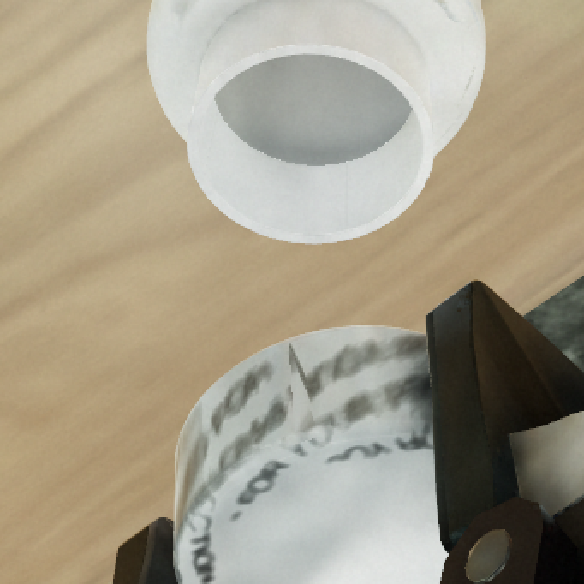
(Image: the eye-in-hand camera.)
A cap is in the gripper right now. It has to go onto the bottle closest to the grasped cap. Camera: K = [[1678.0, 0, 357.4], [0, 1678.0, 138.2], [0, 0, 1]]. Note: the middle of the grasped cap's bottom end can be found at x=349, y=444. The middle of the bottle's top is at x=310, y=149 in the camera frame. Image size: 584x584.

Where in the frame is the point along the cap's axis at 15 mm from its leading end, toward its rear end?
x=362, y=548

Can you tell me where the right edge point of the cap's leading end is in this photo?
x=518, y=436

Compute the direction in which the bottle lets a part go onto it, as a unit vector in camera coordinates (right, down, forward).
[0.01, -0.59, 0.81]

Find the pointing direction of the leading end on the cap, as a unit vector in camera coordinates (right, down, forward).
[-0.10, -0.59, 0.80]

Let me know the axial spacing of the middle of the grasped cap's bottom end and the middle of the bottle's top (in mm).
36.0 mm

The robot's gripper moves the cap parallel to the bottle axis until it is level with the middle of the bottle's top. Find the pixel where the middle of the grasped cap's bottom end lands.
x=352, y=242

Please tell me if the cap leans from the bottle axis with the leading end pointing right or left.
Left

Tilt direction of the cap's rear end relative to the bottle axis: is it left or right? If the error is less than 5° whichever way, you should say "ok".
Right

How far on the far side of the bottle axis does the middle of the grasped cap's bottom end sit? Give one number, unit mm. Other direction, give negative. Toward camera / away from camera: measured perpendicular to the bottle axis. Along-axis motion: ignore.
+14.9
